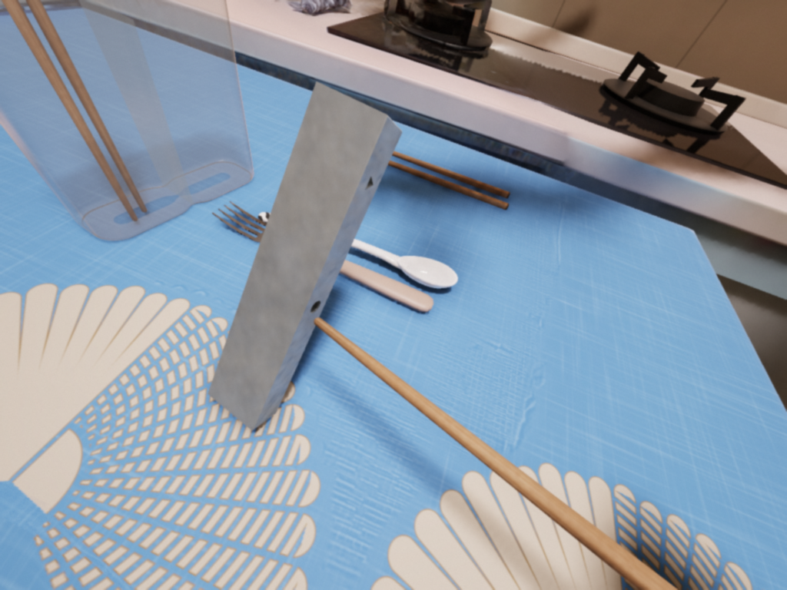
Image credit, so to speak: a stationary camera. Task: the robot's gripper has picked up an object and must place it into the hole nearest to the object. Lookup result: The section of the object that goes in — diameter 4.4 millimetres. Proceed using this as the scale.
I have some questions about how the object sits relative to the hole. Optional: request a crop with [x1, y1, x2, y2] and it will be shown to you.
[280, 270, 380, 370]
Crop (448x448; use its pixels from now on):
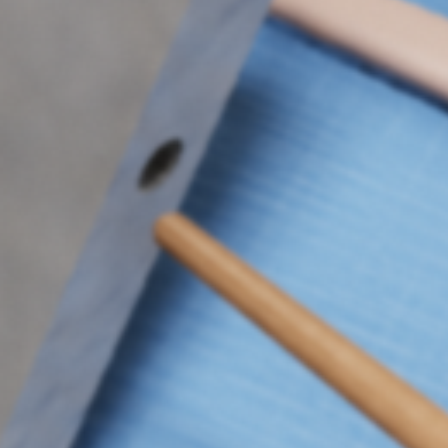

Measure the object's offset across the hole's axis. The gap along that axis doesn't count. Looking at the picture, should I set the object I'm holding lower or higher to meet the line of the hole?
higher

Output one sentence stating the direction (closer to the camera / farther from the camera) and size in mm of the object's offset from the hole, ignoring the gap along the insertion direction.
The object is 2.2 mm closer to the camera.

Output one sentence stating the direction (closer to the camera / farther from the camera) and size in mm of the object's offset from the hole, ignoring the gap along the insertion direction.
The object is 2.2 mm closer to the camera.

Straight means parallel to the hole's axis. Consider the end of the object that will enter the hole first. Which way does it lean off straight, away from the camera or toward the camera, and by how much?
Away from the camera, 8°

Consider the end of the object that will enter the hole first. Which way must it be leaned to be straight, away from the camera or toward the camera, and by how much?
Toward the camera, 8°

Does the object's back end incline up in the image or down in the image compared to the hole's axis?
Down

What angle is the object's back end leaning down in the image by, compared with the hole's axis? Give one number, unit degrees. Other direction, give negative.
3
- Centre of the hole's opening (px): (160,166)
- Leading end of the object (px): (161,223)
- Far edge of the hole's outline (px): (171,173)
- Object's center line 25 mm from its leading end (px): (346,368)
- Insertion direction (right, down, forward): [-0.83, -0.51, 0.21]
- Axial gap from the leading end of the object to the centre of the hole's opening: 4.6 mm
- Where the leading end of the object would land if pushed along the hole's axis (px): (125,198)
